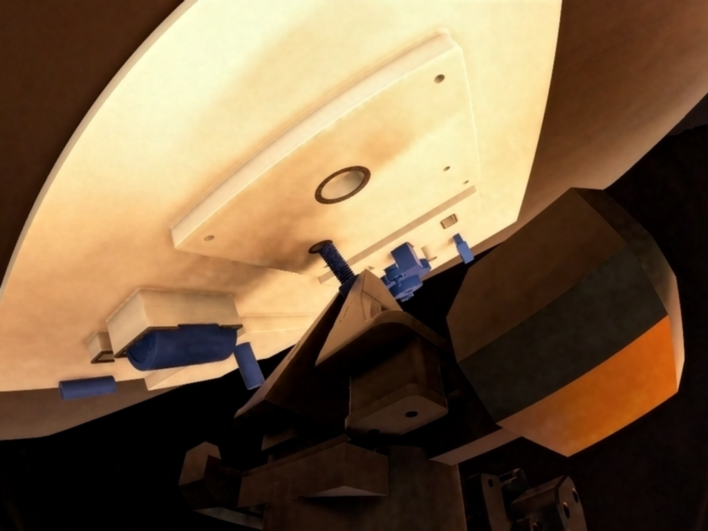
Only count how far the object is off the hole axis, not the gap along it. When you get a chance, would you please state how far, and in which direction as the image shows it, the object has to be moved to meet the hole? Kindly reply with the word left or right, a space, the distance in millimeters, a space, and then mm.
left 2.0 mm

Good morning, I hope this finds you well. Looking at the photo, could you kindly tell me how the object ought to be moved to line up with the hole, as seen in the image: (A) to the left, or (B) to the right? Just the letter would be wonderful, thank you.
A

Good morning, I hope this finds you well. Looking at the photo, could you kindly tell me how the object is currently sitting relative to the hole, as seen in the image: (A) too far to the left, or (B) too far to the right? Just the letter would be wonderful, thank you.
B

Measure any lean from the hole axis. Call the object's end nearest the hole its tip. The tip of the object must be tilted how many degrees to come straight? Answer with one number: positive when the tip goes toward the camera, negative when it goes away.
-6°

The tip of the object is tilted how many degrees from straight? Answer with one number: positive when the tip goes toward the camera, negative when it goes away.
+6°

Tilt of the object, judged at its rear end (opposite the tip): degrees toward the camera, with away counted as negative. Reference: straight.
-6°

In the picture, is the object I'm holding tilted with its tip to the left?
Yes

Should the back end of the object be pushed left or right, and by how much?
Left, 10°

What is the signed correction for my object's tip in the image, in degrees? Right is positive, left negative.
10°
